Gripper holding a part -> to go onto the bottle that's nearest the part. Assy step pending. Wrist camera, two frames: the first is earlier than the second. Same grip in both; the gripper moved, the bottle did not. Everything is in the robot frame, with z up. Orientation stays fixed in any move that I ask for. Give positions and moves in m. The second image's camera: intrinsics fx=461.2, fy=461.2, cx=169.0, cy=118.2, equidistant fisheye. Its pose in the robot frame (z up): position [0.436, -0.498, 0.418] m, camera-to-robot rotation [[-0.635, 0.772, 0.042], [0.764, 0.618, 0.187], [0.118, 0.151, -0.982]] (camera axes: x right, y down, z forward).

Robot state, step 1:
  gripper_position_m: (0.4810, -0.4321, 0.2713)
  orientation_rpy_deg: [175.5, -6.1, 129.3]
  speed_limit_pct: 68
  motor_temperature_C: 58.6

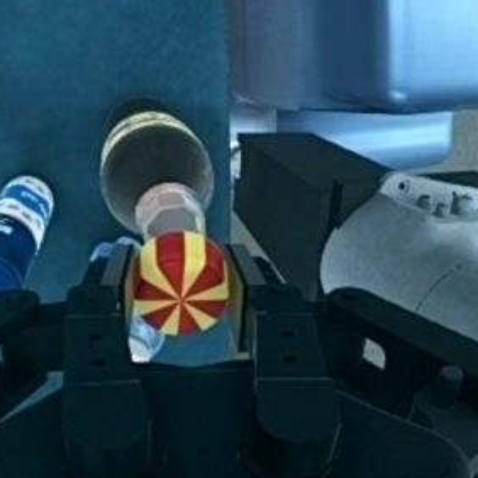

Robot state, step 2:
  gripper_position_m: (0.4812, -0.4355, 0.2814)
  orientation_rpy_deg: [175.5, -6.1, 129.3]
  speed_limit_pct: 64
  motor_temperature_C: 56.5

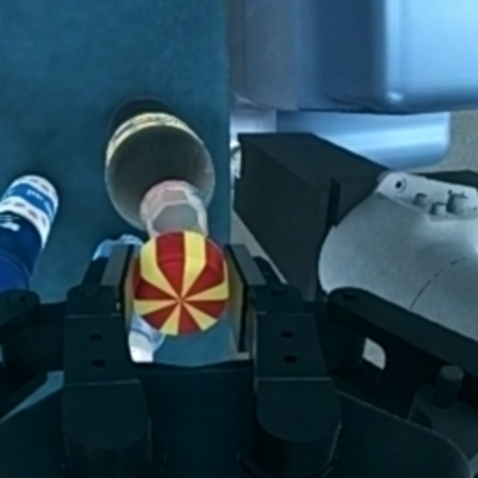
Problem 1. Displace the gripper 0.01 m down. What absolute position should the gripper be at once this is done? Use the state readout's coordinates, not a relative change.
(0.4812, -0.4355, 0.2714)

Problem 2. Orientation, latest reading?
[175.5, -6.1, 129.3]
